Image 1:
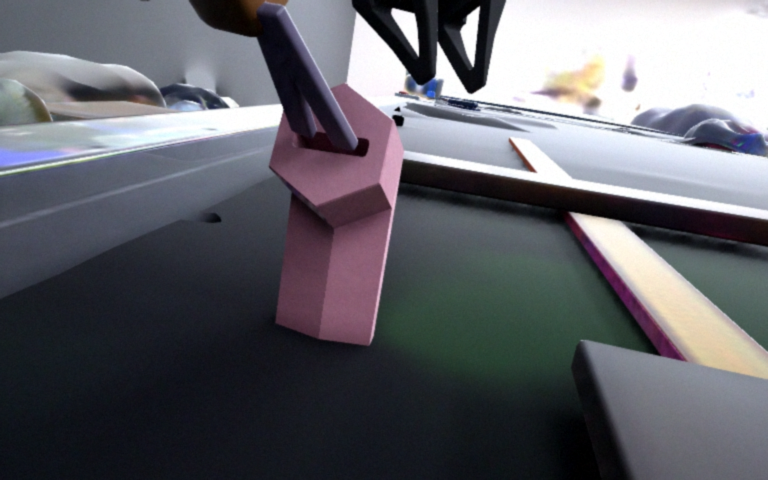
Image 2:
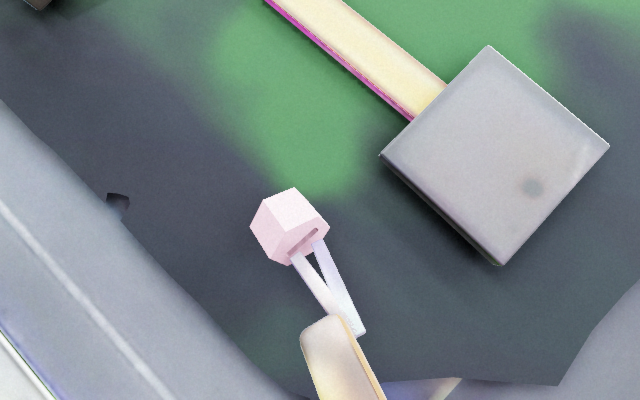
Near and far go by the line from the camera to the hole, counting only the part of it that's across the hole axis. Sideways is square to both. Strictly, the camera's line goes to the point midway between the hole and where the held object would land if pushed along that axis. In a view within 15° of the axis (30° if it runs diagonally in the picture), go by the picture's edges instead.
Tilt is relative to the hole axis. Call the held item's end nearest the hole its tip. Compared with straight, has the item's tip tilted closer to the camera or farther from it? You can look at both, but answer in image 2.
Farther from the camera.
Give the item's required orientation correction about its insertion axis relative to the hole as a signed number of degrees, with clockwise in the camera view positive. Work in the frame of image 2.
-11°
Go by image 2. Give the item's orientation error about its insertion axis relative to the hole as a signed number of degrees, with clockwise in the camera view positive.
11°
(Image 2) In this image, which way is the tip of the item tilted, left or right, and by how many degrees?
Right, 8 degrees
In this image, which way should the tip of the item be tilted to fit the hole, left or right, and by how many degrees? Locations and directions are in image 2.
Left, 8 degrees
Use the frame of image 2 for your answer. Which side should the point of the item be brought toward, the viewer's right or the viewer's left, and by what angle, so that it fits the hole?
The viewer's left, 8°
